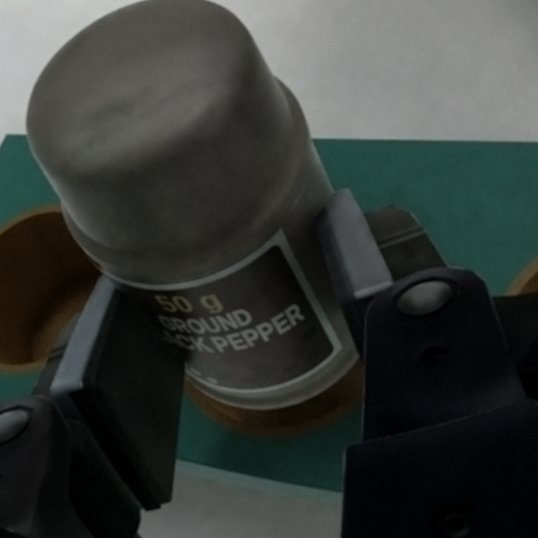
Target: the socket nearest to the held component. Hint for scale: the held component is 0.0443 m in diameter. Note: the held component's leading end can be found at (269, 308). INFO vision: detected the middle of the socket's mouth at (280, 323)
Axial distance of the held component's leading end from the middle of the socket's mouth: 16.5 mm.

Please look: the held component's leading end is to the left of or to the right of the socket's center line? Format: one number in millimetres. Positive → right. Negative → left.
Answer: 1.9

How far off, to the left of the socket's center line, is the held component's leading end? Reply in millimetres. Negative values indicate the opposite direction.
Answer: -1.9

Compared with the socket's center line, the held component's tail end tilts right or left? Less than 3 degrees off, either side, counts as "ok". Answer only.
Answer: ok

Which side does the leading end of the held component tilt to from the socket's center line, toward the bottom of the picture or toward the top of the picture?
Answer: Down

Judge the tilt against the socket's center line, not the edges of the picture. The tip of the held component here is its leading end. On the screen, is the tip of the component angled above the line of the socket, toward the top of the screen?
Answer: No

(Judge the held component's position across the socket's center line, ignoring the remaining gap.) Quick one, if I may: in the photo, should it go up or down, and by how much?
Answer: Up, 3.3 mm

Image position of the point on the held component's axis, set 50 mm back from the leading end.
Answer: (182, 159)

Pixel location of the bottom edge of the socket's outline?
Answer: (283, 426)

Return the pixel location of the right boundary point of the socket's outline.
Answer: (386, 307)

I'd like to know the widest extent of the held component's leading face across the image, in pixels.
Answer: 214 px

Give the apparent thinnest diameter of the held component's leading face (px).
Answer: 184 px

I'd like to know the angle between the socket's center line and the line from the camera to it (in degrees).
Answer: 26 degrees

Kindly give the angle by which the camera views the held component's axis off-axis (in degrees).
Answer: 29 degrees

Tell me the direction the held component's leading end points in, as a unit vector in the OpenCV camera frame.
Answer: [0.29, 0.63, 0.72]

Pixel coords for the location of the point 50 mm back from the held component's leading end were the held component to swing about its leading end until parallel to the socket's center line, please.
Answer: (177, 170)

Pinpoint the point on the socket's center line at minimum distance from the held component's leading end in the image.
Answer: (260, 295)

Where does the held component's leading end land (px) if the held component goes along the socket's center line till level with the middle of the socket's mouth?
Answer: (288, 335)
